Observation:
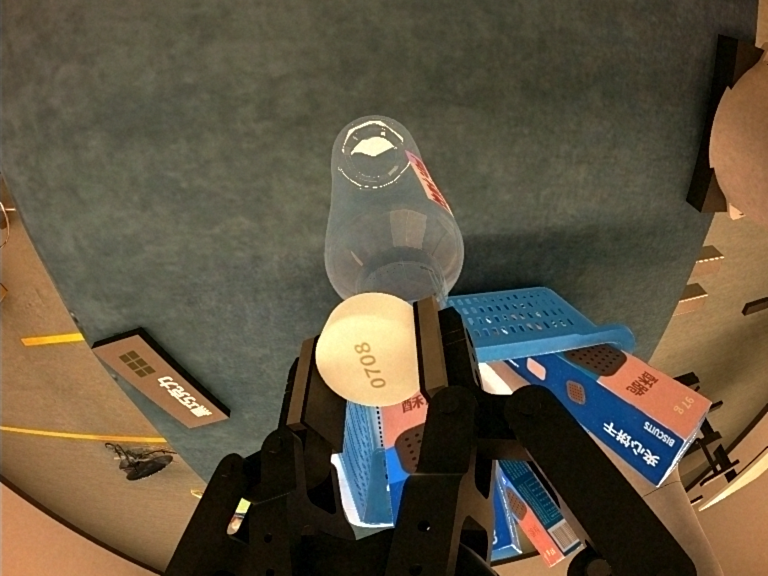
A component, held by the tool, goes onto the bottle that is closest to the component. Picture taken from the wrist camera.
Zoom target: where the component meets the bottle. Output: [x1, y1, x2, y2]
[280, 220, 490, 430]
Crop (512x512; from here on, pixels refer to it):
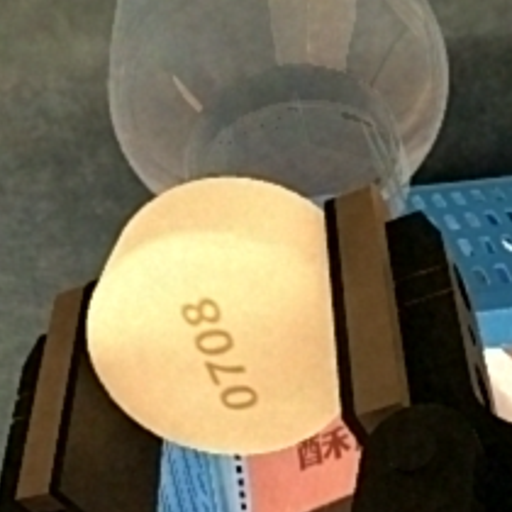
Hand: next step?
Swing the component's tail end 10 degrees right and 14 degrees away from the camera, pivoting on its leading end. Shift the component 11.1 mm right and 2.6 mm towards the camera. Then guide it straight on.
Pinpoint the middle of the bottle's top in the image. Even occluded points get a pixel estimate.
(306, 227)
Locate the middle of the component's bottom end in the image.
(237, 287)
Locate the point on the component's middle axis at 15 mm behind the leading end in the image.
(222, 349)
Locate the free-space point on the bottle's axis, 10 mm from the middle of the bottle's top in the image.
(316, 275)
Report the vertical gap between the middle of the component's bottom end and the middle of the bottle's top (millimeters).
7.4 mm
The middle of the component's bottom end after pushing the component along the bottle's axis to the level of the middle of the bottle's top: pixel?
(233, 251)
